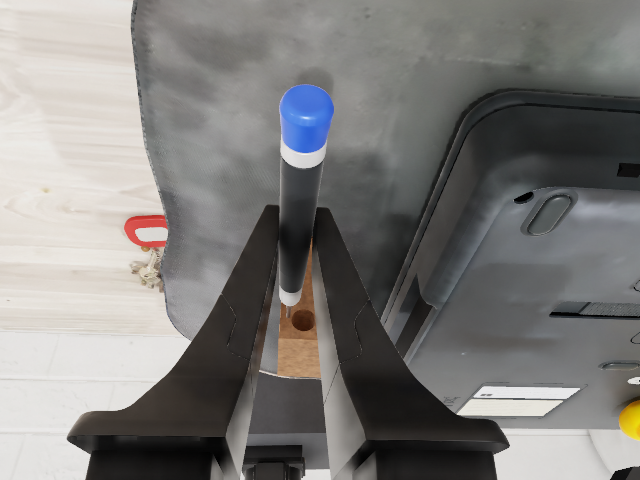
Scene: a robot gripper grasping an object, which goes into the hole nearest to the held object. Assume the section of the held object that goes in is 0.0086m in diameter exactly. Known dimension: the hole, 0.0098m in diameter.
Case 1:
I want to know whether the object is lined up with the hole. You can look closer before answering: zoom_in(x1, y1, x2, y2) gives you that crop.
zoom_in(240, 260, 350, 370)
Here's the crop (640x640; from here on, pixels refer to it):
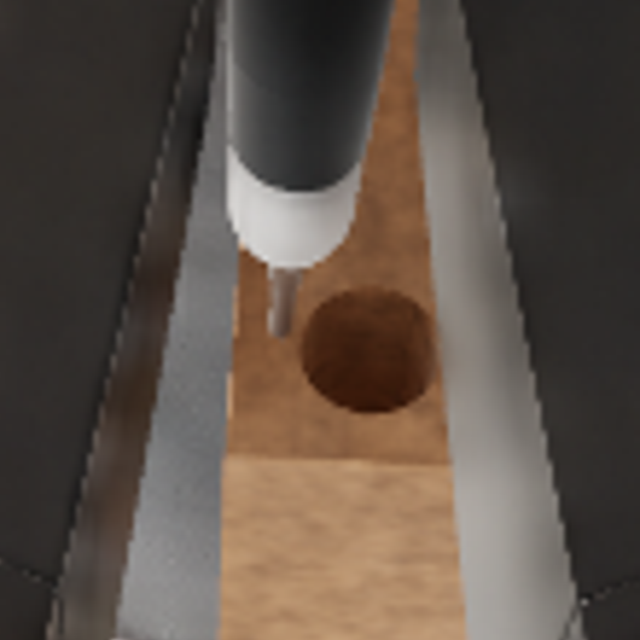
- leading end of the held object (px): (280, 339)
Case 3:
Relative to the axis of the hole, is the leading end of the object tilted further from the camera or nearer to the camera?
further
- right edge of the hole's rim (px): (442, 355)
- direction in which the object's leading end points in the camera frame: [-0.09, 0.54, 0.83]
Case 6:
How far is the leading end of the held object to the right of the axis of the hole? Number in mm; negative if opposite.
-6.2
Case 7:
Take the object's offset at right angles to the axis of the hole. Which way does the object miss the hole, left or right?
left
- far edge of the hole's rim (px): (375, 286)
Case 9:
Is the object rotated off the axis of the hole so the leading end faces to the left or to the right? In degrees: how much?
1 degree left
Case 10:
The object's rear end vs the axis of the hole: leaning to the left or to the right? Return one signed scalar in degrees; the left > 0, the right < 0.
-1
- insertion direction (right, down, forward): [-0.08, 0.60, 0.80]
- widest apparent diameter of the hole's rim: 143 px
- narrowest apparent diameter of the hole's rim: 127 px
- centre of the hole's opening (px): (370, 349)
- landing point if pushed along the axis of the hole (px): (279, 347)
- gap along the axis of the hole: 1.1 mm
